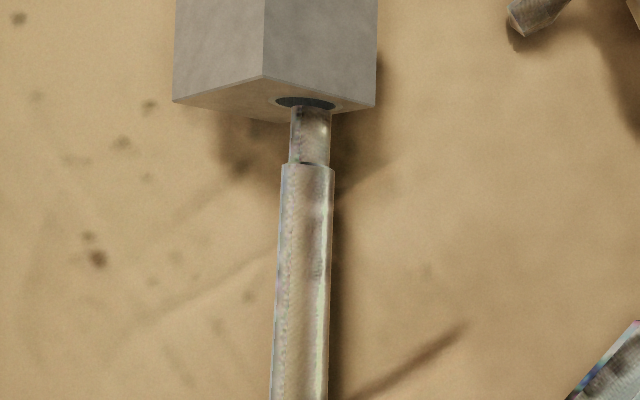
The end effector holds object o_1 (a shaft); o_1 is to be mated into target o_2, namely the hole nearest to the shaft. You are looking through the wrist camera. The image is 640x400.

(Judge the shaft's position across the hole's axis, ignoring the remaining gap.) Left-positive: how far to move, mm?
1.6 mm
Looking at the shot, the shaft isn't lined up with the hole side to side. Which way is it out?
Right
